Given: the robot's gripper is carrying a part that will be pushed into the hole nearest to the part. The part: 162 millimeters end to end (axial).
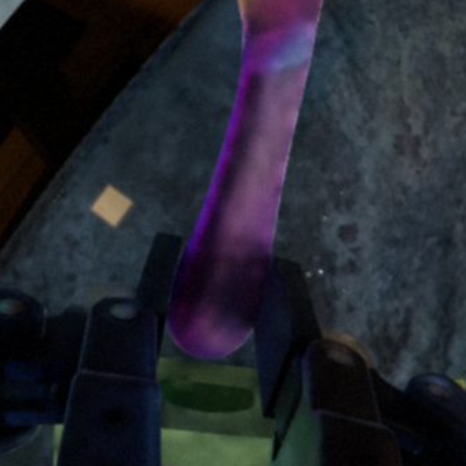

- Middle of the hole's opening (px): [208, 397]
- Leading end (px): [205, 350]
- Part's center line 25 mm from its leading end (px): [222, 278]
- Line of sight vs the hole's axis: 51 deg
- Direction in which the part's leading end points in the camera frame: [-0.18, 0.77, 0.62]
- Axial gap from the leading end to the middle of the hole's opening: 17.0 mm

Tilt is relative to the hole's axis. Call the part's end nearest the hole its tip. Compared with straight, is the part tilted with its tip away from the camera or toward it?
It's tilted with its tip away from the camera.

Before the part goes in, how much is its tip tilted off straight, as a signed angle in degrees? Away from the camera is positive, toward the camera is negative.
+10°

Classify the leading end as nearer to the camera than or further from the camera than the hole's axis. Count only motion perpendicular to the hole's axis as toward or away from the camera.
Nearer
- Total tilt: 10 deg
